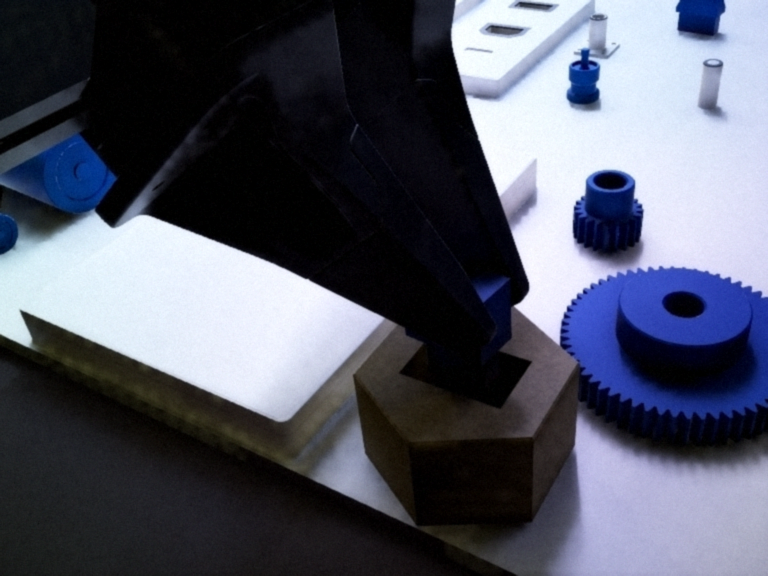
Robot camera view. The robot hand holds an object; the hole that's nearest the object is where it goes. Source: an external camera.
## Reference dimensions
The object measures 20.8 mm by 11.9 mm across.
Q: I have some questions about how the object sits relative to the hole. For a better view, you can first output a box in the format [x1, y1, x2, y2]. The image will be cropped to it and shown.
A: [310, 260, 590, 540]
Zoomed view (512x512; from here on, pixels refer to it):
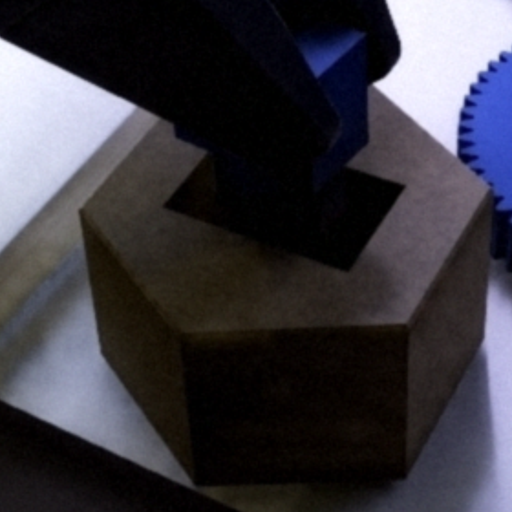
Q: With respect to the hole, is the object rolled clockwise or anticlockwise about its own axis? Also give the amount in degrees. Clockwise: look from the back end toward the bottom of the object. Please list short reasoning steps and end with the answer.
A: Across its bottom, its midline runs from [223, 180] to [329, 226]
Matched to the hole, that would run from [218, 185] to [334, 221]
So it's rolled about 8° clockwise
Answer: clockwise, 8 deg
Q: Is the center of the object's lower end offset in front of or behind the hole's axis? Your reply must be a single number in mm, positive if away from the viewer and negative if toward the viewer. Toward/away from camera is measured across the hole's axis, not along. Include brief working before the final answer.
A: Bottom at [275, 202], hole at [284, 196]
Gap along the axis ≈ 0.7 mm
Pushed straight in, it lands at [275, 206]
Its miss has a component of 10.1 px toward the viewer
Scale that way ≈ 5.38 px/mm
Offset = 10.1 / 5.38 = 1.9 mm
Answer: -1.9
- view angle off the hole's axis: 47 deg
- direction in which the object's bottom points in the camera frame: [0.11, 0.82, 0.56]
